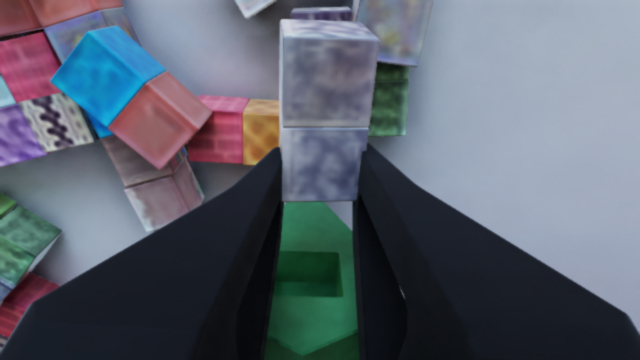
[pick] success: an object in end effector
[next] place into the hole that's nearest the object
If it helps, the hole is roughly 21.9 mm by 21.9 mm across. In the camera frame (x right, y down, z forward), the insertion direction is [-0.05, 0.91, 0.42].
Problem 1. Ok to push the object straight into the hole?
Not yet. Tilt the object's tail end 5° farther from the camera, pivoting on its leading end. Roll it 6° clockwise, as seen from its tail end. Move the object 2 mm left. Then push it straight in.

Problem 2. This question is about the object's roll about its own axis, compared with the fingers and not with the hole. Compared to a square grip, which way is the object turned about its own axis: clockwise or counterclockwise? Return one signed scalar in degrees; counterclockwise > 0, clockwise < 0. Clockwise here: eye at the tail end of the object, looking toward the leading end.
7

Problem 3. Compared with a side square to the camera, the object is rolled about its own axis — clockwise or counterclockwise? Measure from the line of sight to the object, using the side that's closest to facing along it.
Counterclockwise

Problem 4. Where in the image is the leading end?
(317, 182)

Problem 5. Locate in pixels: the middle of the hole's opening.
(304, 272)

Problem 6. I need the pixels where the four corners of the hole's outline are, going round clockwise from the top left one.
(271, 250), (338, 252), (343, 297), (264, 295)

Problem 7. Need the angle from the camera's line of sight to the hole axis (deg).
53

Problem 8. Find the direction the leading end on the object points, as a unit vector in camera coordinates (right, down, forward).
[-0.05, 0.87, 0.49]

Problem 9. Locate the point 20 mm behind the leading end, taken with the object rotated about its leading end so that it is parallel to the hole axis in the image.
(320, 110)

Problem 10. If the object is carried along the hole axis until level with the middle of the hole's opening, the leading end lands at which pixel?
(312, 273)

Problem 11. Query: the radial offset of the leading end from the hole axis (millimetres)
2
